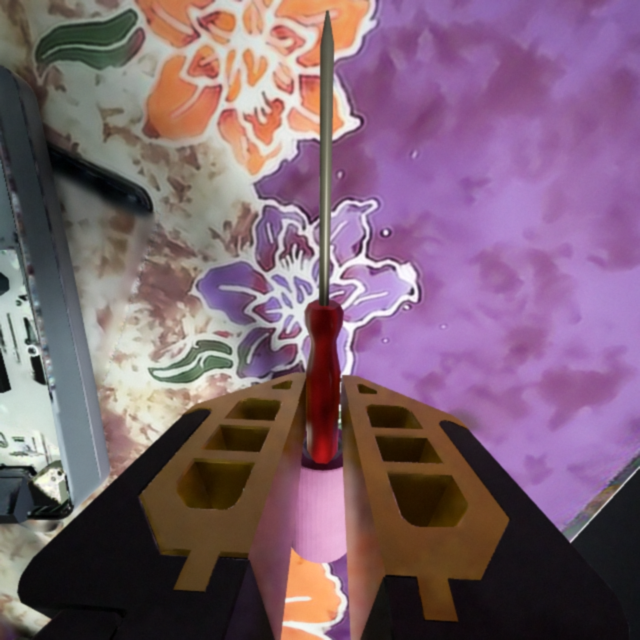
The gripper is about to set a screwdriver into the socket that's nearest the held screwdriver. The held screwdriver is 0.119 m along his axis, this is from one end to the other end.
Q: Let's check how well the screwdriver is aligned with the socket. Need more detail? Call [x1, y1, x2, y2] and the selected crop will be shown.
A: [230, 350, 440, 560]
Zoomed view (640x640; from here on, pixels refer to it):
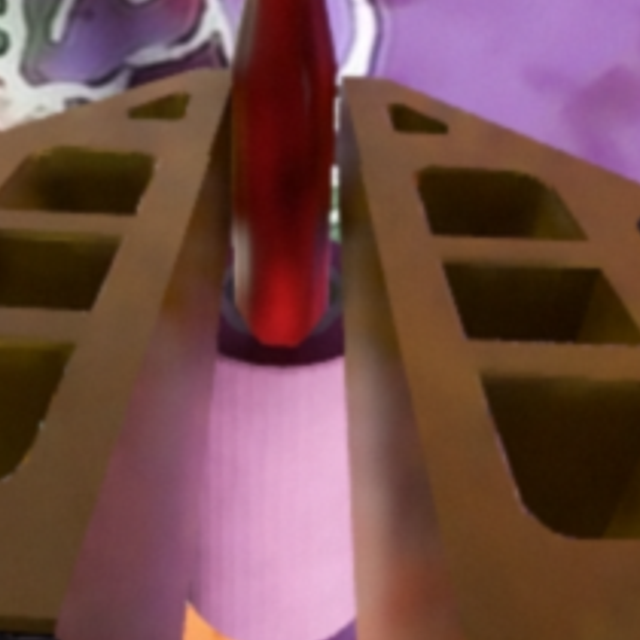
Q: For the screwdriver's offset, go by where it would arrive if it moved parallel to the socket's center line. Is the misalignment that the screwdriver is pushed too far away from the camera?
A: No
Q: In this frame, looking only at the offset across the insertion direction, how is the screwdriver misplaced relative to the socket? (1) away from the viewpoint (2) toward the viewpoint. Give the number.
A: 2
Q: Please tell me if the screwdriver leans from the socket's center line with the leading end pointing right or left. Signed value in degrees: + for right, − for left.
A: 0
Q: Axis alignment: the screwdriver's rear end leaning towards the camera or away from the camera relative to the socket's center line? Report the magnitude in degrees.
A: 11° towards
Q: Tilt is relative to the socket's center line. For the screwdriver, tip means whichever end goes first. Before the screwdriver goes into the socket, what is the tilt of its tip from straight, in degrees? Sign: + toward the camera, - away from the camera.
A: -11°
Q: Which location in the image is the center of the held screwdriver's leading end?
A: [281, 322]
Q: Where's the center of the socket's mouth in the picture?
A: [280, 290]
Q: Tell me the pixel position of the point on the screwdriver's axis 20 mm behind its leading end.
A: [282, 188]
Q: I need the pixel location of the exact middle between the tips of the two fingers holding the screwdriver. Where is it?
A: [284, 107]
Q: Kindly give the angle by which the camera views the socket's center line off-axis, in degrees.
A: 54
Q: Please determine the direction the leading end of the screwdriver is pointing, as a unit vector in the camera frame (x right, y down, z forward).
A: [-0.01, 0.92, 0.39]
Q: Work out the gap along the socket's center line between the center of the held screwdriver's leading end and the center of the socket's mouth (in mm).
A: 2.6
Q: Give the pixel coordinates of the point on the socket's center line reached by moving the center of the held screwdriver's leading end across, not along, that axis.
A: [281, 272]
